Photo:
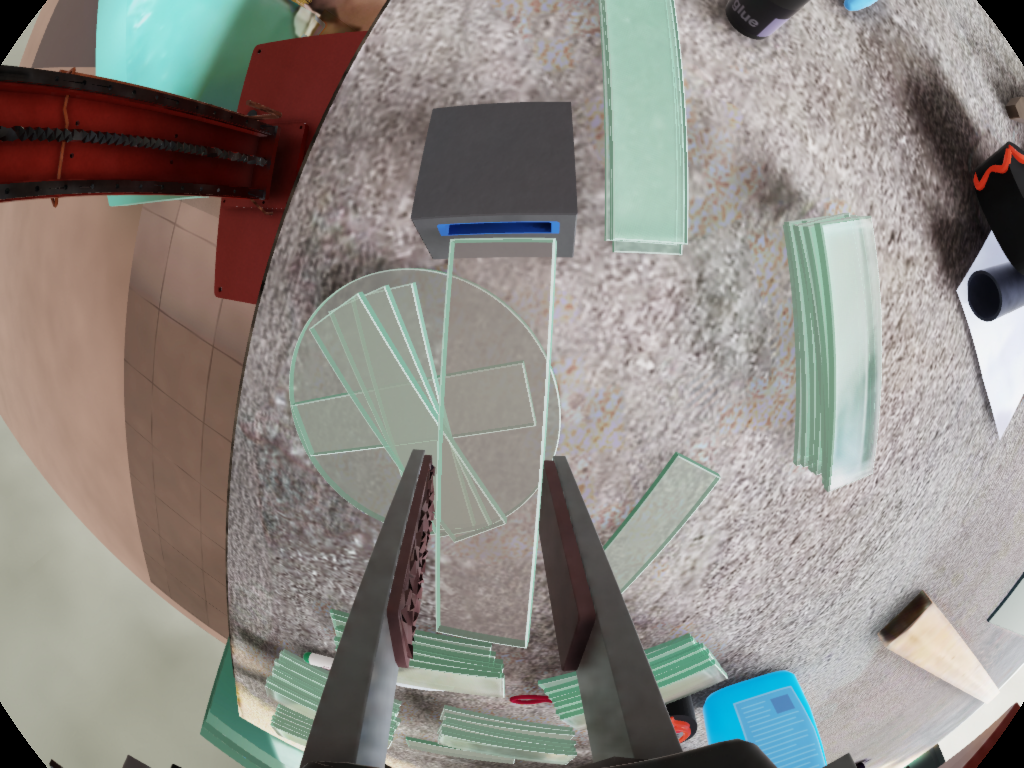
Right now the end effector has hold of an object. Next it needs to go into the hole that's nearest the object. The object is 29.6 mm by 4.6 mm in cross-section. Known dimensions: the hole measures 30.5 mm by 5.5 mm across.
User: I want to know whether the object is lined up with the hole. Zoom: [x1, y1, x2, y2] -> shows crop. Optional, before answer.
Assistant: [140, 90, 720, 670]
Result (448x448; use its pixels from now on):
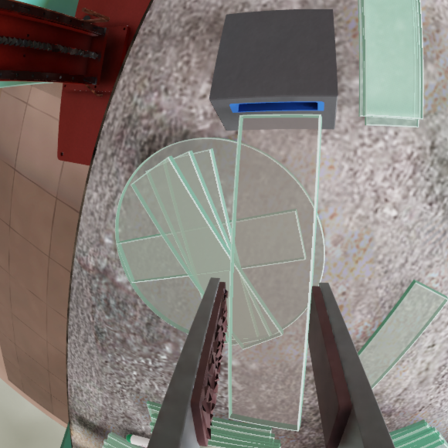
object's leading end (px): [280, 115]
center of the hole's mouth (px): [276, 106]
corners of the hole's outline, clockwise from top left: [234, 104], [317, 102], [317, 110], [238, 111]
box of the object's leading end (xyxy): [239, 113, 321, 118]
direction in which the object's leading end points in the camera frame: [0.06, -1.00, -0.04]
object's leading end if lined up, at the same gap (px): [275, 118]
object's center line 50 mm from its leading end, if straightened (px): [273, 255]
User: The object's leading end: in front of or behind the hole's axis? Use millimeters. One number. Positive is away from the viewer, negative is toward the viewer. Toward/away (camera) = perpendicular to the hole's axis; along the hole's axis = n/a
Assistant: -1.9
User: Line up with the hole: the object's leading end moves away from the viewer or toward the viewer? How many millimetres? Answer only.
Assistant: away, 1.9 mm
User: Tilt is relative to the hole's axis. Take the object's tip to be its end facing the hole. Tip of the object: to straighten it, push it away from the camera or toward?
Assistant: Away
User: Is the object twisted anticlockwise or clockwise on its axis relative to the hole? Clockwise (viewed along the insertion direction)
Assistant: anticlockwise
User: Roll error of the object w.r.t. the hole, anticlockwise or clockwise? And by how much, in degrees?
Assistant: anticlockwise, 5 degrees
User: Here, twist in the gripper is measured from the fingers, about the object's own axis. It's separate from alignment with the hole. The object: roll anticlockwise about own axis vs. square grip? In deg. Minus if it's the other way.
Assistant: 15
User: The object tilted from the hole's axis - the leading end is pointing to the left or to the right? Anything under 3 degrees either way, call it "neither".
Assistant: neither
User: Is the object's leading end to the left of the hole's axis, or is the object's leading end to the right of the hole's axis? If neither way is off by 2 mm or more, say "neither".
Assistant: neither
